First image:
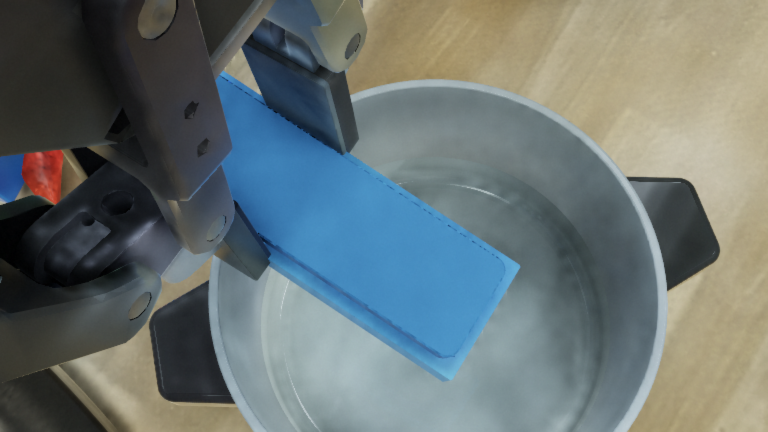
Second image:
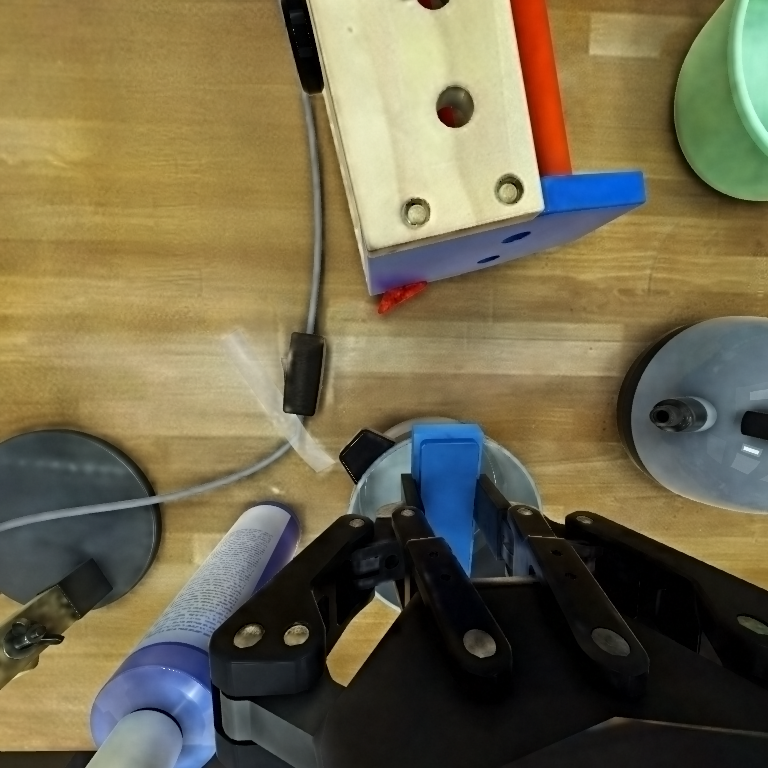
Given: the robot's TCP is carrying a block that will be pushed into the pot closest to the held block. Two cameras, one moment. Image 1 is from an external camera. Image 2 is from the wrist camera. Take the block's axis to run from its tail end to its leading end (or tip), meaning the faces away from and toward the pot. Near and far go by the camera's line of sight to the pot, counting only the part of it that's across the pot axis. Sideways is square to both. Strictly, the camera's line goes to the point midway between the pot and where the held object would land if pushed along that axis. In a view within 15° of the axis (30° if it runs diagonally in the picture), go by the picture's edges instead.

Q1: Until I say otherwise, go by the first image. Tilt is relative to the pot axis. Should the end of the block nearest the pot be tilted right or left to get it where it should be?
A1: right
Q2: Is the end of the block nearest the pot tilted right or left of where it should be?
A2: left
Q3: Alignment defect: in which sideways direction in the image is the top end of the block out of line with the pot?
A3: Right
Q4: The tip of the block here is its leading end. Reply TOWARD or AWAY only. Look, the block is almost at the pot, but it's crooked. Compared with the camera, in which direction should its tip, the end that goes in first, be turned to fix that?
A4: TOWARD
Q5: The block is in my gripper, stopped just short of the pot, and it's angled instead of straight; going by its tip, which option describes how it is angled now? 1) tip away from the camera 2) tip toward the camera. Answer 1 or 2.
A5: 1
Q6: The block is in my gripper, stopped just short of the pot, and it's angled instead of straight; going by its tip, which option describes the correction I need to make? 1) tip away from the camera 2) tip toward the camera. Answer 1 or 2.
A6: 2
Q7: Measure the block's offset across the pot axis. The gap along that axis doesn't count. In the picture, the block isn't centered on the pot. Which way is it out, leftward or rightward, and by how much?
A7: Leftward, 27.1 mm
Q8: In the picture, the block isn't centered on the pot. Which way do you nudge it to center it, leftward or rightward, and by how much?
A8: Rightward, 27.1 mm
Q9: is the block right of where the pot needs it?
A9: no
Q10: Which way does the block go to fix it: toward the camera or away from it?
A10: Toward the camera, 13.7 mm.
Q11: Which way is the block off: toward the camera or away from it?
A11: Away from the camera, 13.7 mm.
